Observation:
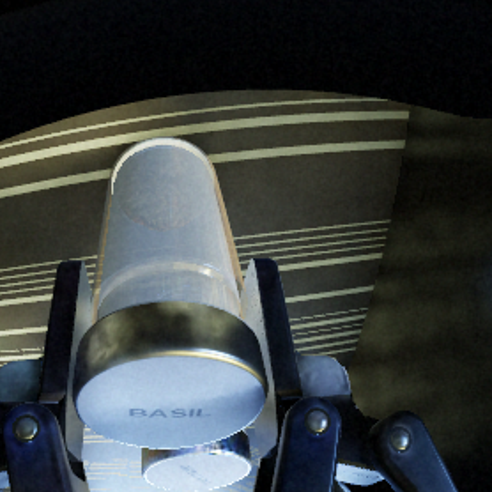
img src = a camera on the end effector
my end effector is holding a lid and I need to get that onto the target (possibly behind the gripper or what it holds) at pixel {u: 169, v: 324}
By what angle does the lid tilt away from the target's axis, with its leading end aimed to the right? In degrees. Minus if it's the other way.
0
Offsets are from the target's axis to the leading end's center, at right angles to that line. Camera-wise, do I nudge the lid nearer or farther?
farther
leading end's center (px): [168, 361]
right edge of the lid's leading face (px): [259, 356]
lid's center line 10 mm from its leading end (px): [170, 397]
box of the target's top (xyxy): [91, 265, 247, 368]
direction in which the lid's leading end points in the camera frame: [-0.04, -0.68, 0.73]
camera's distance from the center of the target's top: 11.3 cm
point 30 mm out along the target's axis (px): [174, 424]
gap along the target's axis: 13.9 mm
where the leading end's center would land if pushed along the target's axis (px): [166, 319]
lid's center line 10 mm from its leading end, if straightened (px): [170, 397]
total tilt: 0°
